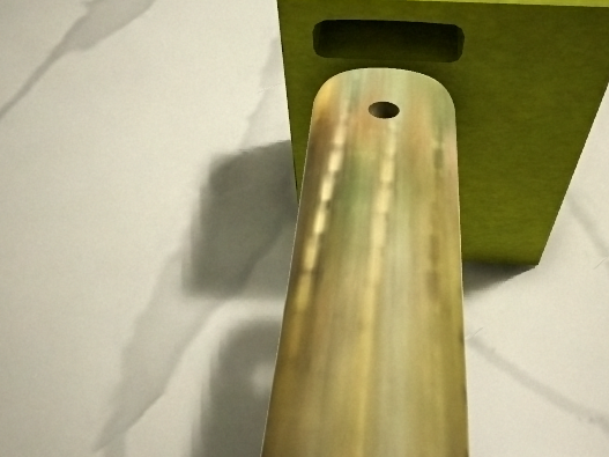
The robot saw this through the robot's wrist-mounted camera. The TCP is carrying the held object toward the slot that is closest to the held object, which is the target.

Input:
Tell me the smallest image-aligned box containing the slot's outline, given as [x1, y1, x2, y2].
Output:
[312, 19, 464, 62]

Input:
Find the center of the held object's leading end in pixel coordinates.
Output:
(385, 77)

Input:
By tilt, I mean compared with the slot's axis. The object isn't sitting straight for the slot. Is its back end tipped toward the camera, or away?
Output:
Toward

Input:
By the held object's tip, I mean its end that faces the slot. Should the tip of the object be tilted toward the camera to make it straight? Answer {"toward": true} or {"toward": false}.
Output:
{"toward": true}

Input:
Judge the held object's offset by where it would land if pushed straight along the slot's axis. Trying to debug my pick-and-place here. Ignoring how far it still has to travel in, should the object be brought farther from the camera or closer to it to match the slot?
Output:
Closer

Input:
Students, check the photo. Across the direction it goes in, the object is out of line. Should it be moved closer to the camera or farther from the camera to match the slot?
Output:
Closer

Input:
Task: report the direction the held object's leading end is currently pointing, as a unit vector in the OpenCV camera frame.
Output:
[0.09, -0.65, 0.76]

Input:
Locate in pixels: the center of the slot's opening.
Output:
(387, 40)

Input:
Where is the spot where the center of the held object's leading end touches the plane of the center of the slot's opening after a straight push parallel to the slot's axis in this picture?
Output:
(386, 55)
